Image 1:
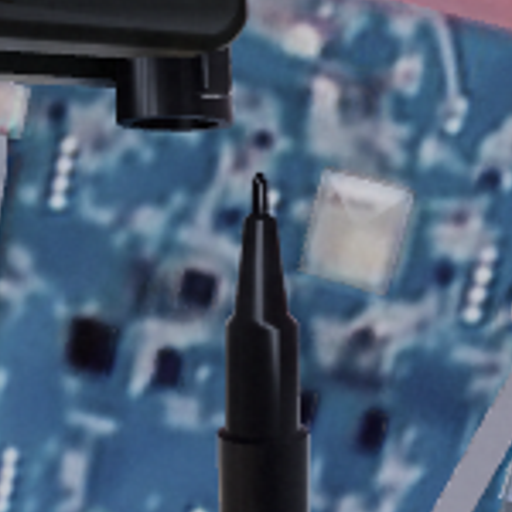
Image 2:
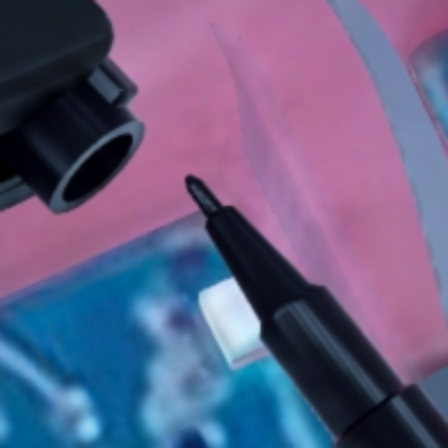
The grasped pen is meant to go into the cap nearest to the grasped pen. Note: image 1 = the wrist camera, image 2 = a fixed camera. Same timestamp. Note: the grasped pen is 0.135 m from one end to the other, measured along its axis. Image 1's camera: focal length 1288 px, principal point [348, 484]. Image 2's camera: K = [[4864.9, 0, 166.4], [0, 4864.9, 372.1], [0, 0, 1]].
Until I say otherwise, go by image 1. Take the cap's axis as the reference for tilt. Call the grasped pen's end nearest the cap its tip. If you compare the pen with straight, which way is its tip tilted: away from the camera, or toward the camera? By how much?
Toward the camera, 12 degrees
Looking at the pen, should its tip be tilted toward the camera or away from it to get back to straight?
away
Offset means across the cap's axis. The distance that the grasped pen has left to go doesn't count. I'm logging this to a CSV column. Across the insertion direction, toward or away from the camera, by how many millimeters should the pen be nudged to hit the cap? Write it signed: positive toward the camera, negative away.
2.4
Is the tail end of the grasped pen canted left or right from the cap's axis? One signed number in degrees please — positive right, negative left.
1
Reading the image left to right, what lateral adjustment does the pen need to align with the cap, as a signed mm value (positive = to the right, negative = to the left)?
-8.0 mm
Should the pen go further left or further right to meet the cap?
left
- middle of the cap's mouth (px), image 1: [175, 123]
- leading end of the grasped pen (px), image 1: [259, 172]
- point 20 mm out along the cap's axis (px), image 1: [177, 335]
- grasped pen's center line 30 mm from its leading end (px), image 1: [263, 463]
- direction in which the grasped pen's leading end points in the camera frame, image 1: [0.01, -0.94, -0.33]
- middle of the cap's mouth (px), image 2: [96, 167]
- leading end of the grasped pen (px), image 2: [187, 176]
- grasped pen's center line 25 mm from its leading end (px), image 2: [363, 403]
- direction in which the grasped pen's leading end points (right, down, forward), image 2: [-0.61, -0.79, 0.10]
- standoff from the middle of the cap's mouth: 4.1 mm
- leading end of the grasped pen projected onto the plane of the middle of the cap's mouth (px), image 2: [156, 143]
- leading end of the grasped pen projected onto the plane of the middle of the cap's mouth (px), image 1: [259, 128]
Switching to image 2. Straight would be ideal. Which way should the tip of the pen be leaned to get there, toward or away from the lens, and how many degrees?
Away from the lens, 10°
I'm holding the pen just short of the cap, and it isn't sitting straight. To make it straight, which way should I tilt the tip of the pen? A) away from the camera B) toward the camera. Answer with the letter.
A
